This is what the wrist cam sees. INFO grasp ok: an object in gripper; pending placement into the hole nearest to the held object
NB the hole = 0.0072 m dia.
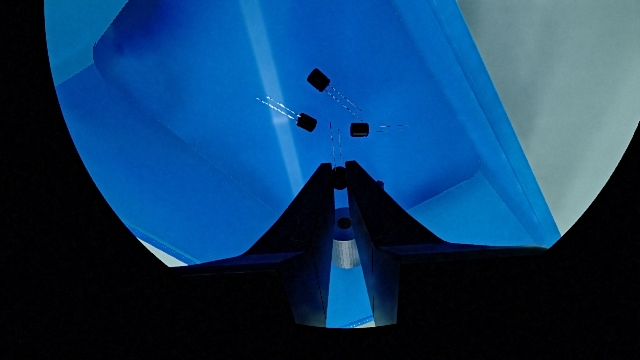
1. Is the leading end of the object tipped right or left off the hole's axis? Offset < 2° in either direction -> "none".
none

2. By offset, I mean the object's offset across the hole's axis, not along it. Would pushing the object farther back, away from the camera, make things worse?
No

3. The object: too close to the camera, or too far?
Too close

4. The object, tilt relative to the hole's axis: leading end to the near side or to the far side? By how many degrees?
Near side, 3°

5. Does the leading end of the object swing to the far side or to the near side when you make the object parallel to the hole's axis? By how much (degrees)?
Far side, 3°
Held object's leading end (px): (340, 185)
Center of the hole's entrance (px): (344, 223)
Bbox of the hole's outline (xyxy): [336, 217, 352, 229]
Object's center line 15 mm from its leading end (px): (337, 155)
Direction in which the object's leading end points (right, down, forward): [0.12, 0.79, 0.60]
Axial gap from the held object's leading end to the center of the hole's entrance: 25.3 mm
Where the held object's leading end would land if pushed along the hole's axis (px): (345, 226)
